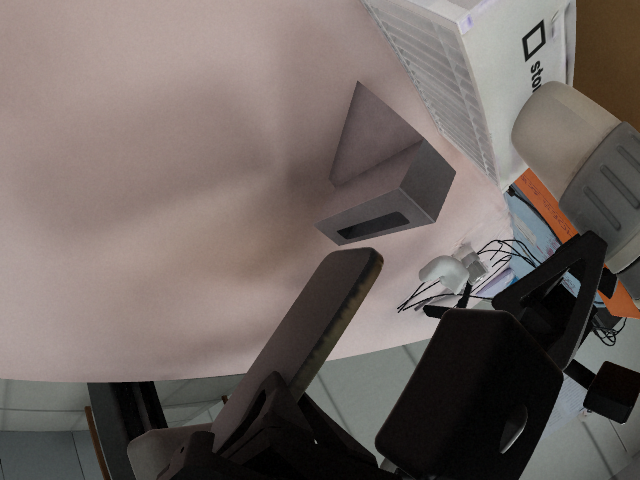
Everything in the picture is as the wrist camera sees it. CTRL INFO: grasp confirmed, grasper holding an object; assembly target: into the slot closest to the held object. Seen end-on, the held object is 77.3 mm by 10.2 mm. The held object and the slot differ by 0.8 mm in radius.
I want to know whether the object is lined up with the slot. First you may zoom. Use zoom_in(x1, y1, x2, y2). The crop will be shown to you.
zoom_in(240, 170, 510, 440)
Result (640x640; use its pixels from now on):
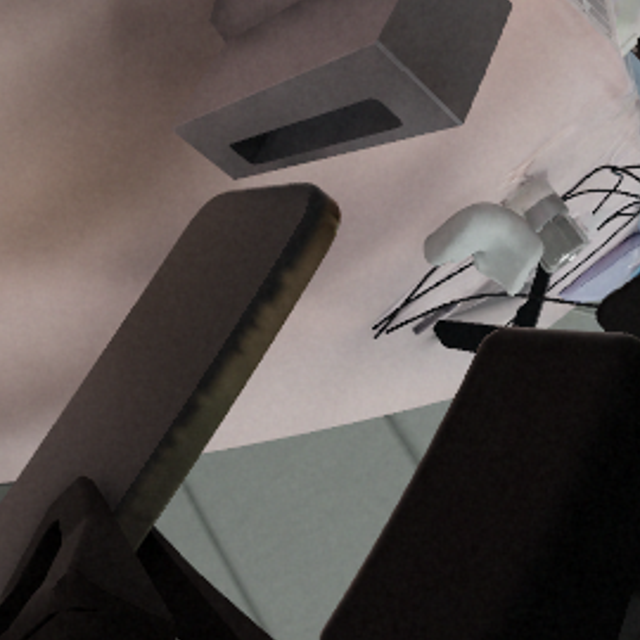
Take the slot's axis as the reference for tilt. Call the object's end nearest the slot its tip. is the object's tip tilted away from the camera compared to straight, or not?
no
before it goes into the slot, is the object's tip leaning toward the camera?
yes
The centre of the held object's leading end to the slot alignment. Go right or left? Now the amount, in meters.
left, 0.0005 m
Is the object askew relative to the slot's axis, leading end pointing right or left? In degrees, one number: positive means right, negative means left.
2
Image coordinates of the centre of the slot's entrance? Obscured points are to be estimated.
(304, 136)
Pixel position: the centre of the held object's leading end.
(274, 193)
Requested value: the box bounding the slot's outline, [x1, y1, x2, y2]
[226, 96, 406, 166]
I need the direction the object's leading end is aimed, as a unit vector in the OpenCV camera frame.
[0.54, -0.80, 0.27]
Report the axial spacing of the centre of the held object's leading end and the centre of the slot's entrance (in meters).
0.0200 m
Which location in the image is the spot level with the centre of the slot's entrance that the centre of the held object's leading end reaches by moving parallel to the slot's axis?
(305, 138)
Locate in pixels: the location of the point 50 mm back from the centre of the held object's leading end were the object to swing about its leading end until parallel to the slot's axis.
(184, 348)
